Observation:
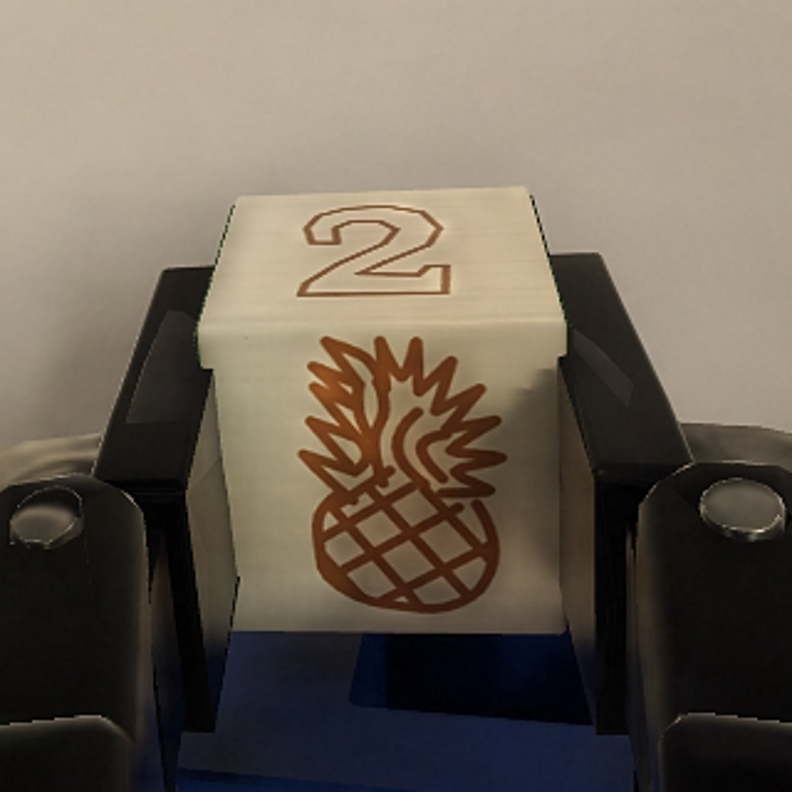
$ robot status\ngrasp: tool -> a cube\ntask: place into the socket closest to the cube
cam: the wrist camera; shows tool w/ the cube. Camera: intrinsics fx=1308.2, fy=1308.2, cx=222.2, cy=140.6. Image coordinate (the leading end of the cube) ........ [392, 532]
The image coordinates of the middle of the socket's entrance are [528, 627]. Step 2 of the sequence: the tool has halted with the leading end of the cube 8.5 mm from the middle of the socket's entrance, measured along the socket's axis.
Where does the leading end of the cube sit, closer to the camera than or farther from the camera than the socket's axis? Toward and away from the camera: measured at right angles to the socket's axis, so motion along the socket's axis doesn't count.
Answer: farther
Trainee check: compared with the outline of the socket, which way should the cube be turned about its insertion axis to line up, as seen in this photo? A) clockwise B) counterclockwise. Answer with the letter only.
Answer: A
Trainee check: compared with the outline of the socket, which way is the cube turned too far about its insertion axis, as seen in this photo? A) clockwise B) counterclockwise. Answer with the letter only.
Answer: B
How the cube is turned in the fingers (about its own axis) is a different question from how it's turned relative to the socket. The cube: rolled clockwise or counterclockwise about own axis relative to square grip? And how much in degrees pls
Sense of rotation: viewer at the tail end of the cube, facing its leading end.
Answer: 1.2 degrees clockwise
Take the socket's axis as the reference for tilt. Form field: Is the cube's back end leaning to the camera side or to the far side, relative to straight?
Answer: The back end leans 10.2° to the camera side.
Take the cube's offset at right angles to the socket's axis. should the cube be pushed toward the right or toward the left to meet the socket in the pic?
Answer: toward the right
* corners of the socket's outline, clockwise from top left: [382, 545], [679, 562], [723, 737], [346, 705]
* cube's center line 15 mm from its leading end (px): [385, 393]
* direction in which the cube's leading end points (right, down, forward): [0.08, 0.95, 0.31]
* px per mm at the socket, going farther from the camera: 5.5
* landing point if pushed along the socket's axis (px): [395, 614]
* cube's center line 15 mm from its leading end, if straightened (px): [388, 381]
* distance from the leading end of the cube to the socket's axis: 12.5 mm
